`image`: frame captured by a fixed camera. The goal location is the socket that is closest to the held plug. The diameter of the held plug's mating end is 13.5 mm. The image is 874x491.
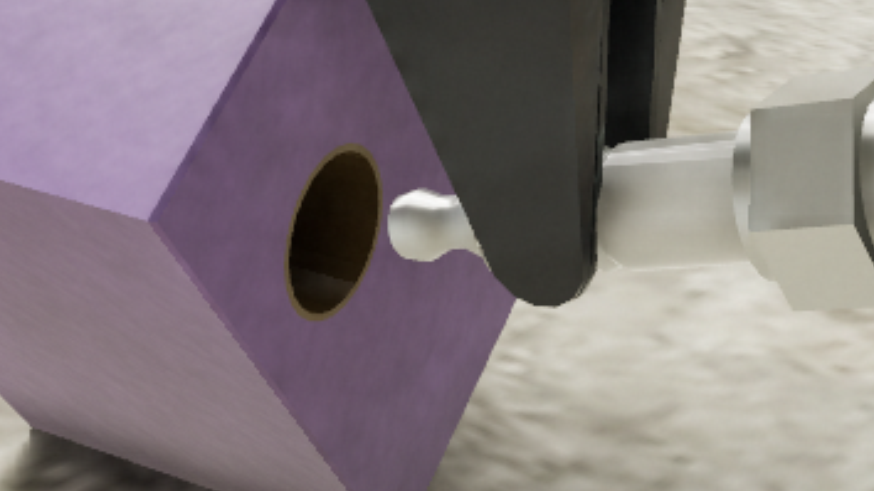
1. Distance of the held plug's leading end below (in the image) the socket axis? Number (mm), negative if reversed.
-2.2

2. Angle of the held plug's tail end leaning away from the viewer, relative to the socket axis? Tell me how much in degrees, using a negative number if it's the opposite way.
-9

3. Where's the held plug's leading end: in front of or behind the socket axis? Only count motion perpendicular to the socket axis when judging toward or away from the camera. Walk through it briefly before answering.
Leading end at [406, 226], socket at [335, 232]
Gap along the axis ≈ 13.7 mm
Pushed straight in, it lands at [274, 191]
Its miss has a component of 69.3 px toward the viewer
Scale that way ≈ 5.38 px/mm
Offset = 69.3 / 5.38 = 12.9 mm
Answer: In front
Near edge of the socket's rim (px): [294, 222]
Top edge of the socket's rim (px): [357, 151]
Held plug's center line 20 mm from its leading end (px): [609, 208]
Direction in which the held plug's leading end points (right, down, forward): [-0.84, 0.09, 0.53]
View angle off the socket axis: 61°
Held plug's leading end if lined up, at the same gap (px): [460, 266]
